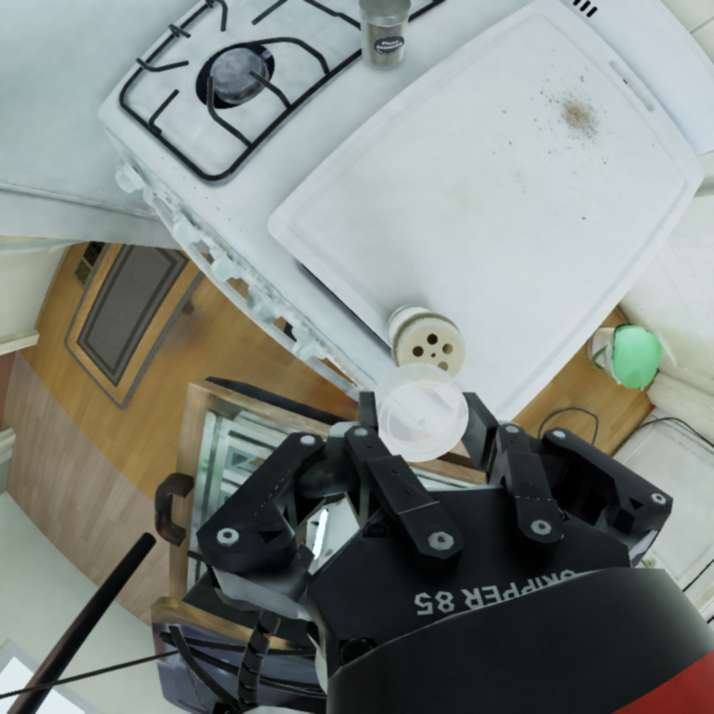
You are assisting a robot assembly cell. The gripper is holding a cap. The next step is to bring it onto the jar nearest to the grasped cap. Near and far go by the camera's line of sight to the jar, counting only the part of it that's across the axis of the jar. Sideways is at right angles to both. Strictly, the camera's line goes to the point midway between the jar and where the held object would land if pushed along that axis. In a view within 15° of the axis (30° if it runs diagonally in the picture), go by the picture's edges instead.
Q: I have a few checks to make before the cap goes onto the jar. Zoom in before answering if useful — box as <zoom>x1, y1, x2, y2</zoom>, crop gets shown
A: <zoom>310, 270, 550, 510</zoom>
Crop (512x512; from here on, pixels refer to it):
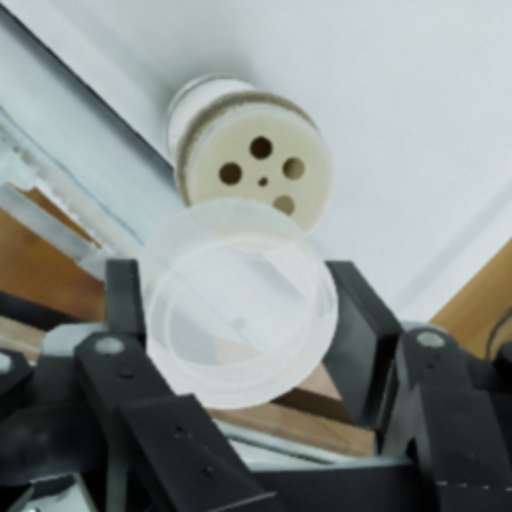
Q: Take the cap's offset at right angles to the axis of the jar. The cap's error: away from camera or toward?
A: Away from the camera.
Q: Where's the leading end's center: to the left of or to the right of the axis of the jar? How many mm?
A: left, 20.6 mm
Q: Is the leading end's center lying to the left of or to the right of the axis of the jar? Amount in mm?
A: left, 20.6 mm
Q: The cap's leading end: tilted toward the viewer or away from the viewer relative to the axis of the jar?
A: toward
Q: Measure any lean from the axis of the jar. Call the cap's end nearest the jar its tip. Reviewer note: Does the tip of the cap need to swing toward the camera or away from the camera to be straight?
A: The tip needs to swing 6° away from the camera.
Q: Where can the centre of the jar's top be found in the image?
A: (263, 182)
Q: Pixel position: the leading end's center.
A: (225, 288)
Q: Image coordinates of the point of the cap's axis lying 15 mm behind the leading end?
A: (237, 318)
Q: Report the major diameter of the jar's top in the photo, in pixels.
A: 150 px
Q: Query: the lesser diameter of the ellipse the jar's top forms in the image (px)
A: 143 px
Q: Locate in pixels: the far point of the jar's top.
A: (296, 244)
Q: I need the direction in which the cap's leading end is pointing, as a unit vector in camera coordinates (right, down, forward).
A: [-0.01, -0.31, 0.95]
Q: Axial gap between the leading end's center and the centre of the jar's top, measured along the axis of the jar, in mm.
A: 28.1 mm
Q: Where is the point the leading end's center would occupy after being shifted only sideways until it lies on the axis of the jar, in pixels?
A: (284, 208)
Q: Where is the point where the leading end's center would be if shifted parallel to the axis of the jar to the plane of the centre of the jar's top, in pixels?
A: (212, 251)
